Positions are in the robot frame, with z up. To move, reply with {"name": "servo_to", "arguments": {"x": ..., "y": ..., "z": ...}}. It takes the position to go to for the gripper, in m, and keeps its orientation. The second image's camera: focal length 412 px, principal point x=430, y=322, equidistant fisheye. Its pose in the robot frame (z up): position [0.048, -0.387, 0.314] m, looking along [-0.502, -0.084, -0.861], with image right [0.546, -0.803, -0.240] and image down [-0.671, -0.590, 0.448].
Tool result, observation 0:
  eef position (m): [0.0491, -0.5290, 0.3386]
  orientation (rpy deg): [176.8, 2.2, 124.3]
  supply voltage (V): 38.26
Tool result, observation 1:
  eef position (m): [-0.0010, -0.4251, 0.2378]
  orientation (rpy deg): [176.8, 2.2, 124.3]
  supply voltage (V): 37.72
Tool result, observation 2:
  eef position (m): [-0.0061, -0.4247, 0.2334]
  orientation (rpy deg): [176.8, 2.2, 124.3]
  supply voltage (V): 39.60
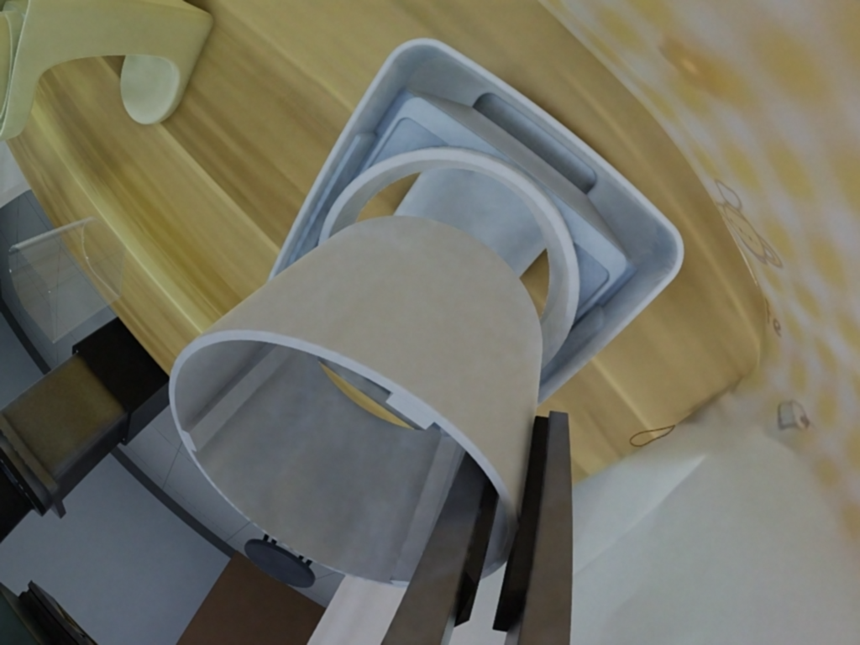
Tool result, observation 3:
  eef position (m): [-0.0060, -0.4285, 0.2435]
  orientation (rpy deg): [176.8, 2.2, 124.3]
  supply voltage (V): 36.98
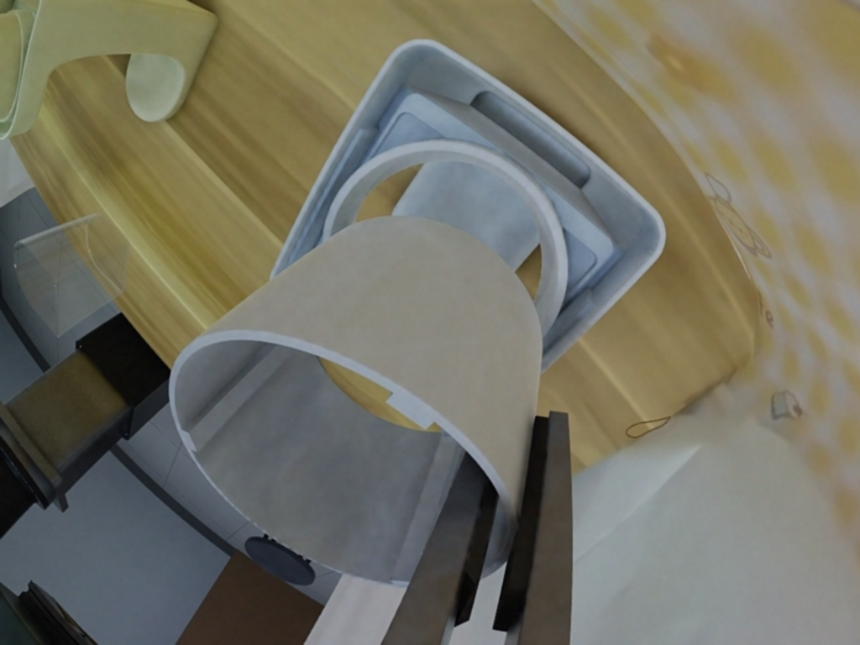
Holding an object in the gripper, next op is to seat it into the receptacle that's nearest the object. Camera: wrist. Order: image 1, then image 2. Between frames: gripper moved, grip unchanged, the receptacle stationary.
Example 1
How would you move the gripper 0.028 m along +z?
{"name": "servo_to", "arguments": {"x": -0.0060, "y": -0.4285, "z": 0.2715}}
